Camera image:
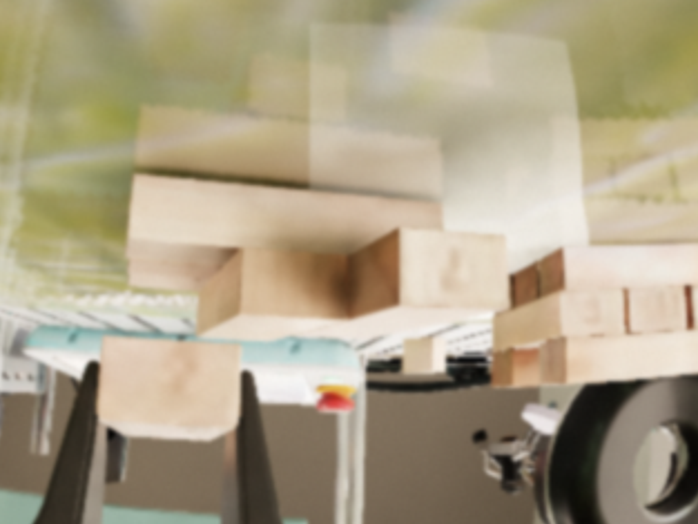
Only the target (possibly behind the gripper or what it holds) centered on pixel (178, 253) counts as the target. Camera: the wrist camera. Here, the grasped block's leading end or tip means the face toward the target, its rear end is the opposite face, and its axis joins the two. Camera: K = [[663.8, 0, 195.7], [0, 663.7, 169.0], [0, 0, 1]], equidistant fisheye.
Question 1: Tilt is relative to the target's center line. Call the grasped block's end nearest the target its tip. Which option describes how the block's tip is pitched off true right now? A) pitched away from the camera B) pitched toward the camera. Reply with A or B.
A
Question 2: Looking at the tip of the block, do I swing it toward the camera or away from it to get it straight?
Toward
